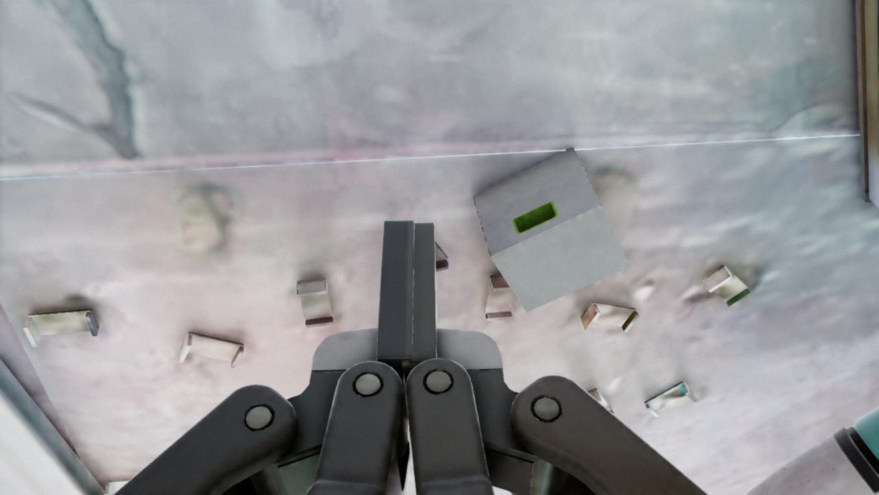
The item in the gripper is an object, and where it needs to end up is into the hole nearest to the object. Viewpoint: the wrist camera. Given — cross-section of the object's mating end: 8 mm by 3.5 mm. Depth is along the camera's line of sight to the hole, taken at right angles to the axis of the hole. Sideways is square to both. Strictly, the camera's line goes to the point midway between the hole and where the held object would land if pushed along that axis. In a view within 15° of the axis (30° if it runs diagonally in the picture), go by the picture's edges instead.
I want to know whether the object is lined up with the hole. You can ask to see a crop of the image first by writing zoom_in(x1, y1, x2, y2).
zoom_in(230, 10, 630, 410)
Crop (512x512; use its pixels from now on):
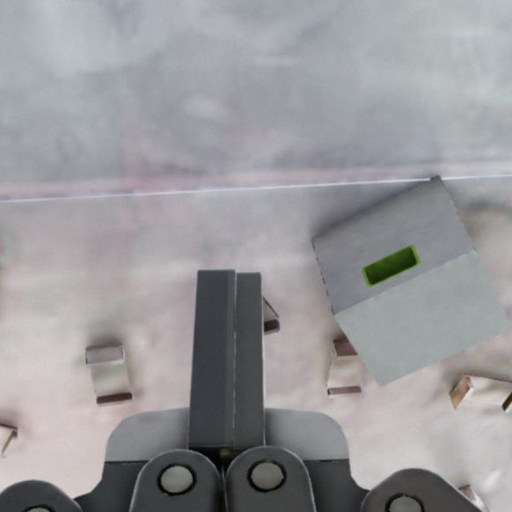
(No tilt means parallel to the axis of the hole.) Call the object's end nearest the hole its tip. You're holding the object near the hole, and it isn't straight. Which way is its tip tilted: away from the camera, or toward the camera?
away
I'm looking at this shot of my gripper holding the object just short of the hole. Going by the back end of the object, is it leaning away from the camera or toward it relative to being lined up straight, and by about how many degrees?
Toward the camera, 8°
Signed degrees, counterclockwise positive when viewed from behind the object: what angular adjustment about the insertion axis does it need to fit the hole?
+13
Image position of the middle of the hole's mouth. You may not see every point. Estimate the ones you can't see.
(390, 266)
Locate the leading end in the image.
(261, 328)
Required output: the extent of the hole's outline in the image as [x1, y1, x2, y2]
[363, 246, 417, 286]
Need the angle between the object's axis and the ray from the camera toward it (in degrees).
40°
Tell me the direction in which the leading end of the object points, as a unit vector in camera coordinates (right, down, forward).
[0.41, 0.52, 0.75]
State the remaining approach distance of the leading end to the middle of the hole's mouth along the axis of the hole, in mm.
2 mm
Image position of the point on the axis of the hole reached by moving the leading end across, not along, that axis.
(387, 259)
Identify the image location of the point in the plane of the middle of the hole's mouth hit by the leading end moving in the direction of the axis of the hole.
(265, 334)
